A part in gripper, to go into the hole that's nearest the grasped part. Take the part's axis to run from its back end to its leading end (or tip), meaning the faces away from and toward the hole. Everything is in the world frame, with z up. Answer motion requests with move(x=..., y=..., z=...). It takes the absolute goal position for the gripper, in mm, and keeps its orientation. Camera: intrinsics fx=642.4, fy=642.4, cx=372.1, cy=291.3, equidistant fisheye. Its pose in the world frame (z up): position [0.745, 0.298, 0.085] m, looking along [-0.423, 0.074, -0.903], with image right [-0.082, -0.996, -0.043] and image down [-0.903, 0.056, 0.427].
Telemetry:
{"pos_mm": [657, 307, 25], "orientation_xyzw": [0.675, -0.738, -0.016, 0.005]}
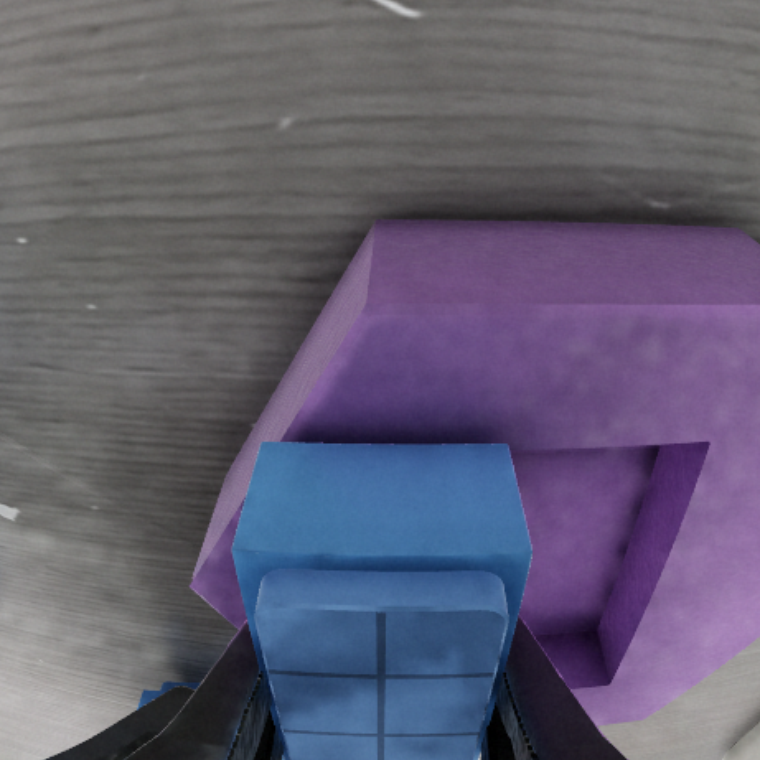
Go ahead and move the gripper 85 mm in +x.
move(x=742, y=307, z=25)
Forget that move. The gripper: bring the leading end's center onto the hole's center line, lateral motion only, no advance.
move(x=651, y=278, z=25)
